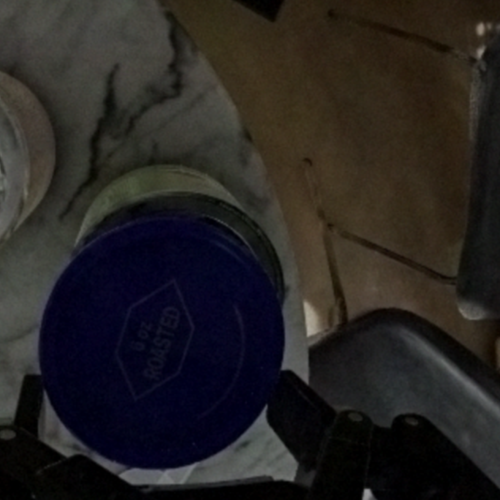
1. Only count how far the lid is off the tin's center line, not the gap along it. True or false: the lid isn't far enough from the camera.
False
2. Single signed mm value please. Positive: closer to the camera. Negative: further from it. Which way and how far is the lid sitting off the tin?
-6.5
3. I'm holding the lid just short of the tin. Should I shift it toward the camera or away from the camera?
I should shift it toward the camera.
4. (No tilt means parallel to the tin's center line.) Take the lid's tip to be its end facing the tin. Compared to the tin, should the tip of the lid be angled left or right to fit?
Right.
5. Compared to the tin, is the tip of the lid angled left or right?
Left.
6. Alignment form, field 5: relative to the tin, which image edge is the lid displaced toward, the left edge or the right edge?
Left edge
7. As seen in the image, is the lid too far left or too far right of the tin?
Too far left
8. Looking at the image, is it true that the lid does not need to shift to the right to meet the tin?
No
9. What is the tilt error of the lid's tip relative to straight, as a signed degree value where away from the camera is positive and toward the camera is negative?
+19°
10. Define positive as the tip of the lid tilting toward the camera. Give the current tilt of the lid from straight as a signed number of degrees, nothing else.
-19
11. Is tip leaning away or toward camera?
away
